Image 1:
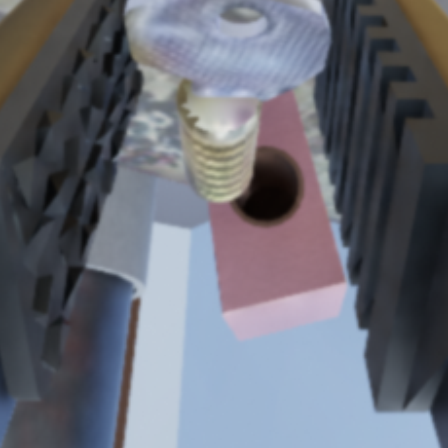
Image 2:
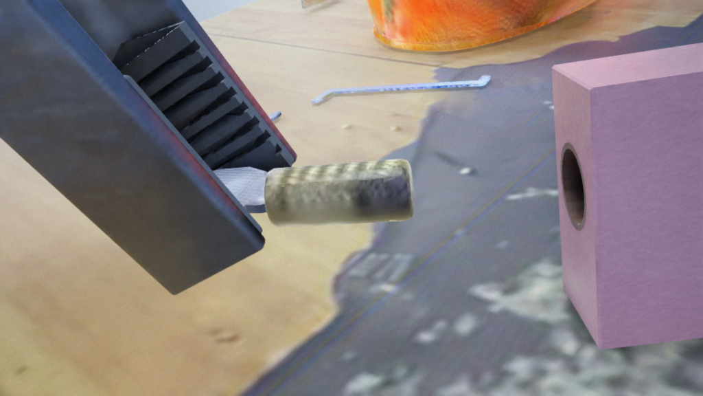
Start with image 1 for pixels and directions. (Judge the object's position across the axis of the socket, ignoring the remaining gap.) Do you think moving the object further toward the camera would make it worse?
Yes
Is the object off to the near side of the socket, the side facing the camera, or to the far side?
near
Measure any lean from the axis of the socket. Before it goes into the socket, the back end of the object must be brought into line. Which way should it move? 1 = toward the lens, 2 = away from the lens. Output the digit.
2
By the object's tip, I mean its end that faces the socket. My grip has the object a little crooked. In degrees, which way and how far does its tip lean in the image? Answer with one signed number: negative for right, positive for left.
7°
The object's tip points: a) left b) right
a
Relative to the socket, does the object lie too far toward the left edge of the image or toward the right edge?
It lies too far toward the left edge.
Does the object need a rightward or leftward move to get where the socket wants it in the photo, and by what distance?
Rightward, 8.6 mm
